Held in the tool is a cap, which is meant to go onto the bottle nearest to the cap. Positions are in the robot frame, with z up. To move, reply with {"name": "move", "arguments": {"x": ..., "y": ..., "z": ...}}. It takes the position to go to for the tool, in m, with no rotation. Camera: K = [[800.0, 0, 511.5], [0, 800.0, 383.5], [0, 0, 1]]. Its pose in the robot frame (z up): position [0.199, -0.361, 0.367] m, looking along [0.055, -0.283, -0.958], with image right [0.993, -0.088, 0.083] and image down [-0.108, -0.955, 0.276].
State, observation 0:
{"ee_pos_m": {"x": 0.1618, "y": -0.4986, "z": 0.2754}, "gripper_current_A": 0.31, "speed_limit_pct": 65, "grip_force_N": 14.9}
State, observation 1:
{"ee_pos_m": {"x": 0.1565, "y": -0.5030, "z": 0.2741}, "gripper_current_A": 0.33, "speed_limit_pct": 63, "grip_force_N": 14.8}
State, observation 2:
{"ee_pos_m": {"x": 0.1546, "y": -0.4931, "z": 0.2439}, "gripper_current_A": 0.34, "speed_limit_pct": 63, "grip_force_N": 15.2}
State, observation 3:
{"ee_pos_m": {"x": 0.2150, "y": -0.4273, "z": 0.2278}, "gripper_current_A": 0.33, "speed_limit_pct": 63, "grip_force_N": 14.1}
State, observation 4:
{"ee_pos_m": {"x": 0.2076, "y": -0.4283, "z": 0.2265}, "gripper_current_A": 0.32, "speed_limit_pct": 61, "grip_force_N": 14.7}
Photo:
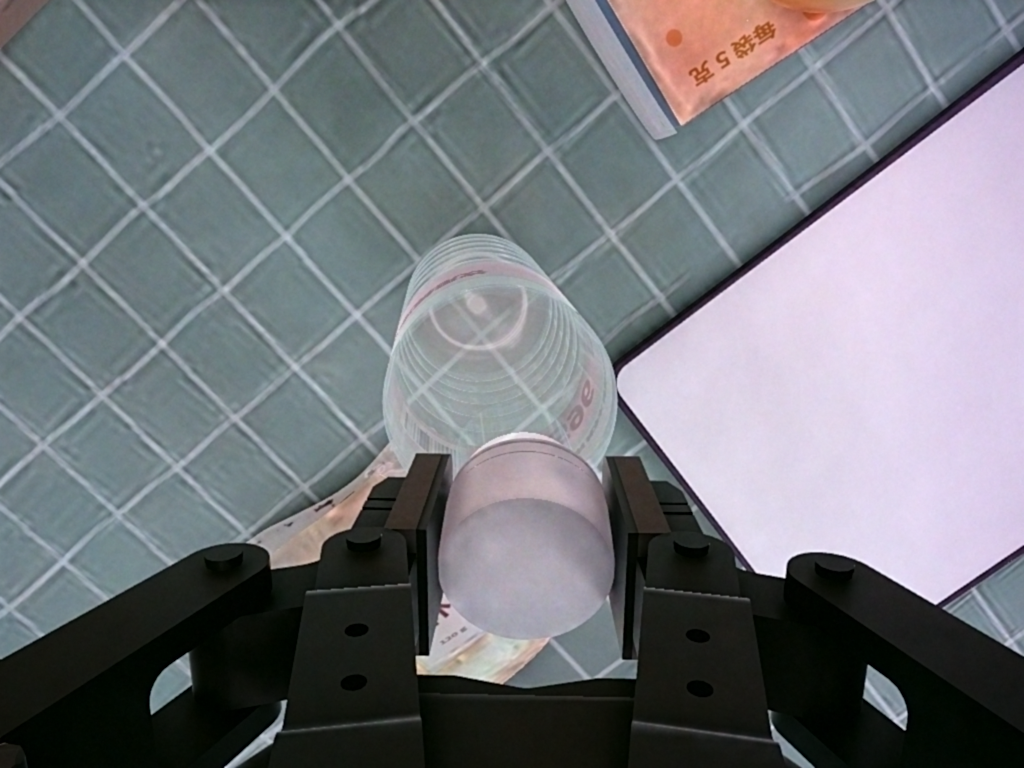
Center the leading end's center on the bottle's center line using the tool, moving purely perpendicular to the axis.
{"name": "move", "arguments": {"x": 0.2073, "y": -0.4283, "z": 0.2265}}
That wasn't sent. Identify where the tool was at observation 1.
{"x": 0.1565, "y": -0.5030, "z": 0.2741}
